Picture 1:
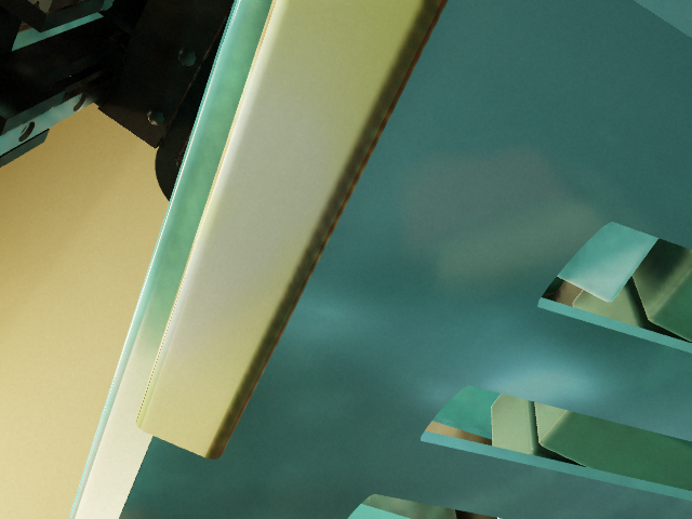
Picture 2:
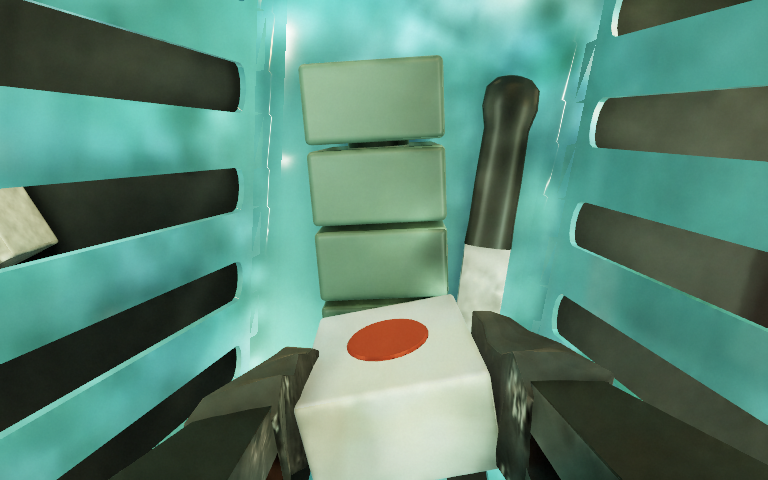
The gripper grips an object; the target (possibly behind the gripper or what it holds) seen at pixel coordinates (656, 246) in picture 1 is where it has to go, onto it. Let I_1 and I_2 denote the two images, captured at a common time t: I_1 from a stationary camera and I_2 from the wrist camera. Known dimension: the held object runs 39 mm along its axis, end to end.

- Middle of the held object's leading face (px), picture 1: (621, 239)
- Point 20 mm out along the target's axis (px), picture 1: (580, 208)
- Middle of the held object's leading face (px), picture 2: (393, 339)
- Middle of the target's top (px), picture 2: (386, 338)
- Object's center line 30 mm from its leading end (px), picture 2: (398, 409)
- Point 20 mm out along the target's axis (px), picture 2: (383, 377)
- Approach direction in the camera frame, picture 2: [0.04, -0.24, 0.97]
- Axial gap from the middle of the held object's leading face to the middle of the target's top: 6.7 mm
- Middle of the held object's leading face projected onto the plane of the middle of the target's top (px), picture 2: (393, 328)
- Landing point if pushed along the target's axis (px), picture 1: (646, 251)

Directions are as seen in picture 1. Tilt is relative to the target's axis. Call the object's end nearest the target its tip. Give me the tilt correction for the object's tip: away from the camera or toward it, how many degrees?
Away from the camera, 3°

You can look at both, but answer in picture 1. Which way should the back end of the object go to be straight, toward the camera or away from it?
Toward the camera, by 3°.

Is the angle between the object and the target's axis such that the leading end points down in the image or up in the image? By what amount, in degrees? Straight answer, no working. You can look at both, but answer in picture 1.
Down, 1°

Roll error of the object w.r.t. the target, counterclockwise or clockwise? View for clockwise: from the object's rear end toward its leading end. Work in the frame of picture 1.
Counterclockwise

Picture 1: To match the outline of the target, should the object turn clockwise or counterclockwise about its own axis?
Clockwise

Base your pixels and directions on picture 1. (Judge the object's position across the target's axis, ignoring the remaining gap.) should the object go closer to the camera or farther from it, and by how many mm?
closer to the camera, 3.0 mm

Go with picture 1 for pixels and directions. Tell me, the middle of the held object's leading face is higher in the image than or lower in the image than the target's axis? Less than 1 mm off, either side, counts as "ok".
Lower

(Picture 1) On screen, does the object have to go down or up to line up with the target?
Up

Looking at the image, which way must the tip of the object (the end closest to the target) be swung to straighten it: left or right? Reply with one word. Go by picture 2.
right

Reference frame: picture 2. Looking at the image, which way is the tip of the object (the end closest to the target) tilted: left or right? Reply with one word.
left

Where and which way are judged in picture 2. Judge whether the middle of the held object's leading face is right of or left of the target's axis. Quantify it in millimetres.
Right, 1.8 mm

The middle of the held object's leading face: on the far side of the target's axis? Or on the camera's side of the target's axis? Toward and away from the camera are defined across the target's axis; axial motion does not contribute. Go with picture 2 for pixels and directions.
Camera's side

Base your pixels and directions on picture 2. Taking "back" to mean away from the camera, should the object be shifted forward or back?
back

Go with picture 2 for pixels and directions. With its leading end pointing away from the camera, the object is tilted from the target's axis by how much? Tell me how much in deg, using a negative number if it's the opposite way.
0
